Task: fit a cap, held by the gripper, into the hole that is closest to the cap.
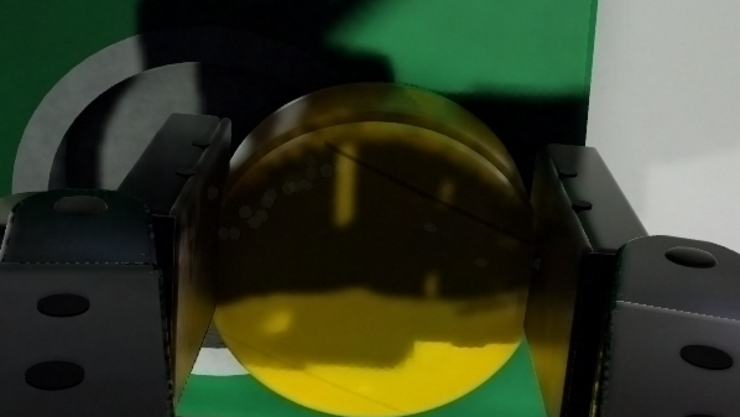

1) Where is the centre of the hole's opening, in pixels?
[210, 213]

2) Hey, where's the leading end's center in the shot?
[371, 225]

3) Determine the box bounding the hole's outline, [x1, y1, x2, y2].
[48, 61, 372, 348]

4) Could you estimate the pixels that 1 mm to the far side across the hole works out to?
6.9

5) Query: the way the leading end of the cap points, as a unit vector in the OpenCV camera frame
[0.01, -0.46, 0.89]

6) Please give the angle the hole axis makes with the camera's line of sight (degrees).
29

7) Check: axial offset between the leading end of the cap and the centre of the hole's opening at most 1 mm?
Yes

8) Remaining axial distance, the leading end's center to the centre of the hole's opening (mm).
0.6 mm

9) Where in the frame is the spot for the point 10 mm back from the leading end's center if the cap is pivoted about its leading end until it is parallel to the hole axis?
[372, 265]

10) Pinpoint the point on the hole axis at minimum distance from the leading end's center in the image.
[210, 216]

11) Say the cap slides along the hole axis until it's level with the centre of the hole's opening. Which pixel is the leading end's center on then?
[371, 223]

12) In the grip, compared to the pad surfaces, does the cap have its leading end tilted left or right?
Left

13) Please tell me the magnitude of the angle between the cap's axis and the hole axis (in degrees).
1
